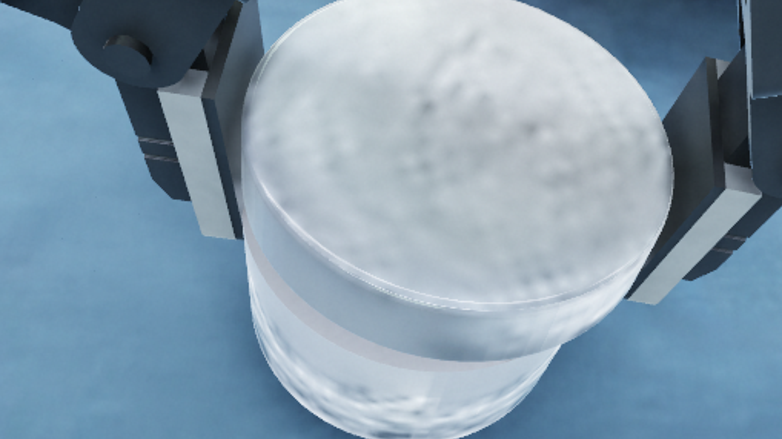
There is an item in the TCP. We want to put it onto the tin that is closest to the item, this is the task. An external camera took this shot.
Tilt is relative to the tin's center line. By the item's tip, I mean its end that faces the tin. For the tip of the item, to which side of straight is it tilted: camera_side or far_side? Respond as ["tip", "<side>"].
["tip", "camera_side"]
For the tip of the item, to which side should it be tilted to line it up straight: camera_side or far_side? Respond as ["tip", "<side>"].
["tip", "far_side"]
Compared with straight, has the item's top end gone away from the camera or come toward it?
Away
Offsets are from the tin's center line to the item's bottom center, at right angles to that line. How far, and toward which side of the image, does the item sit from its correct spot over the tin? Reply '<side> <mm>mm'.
right 2.3mm
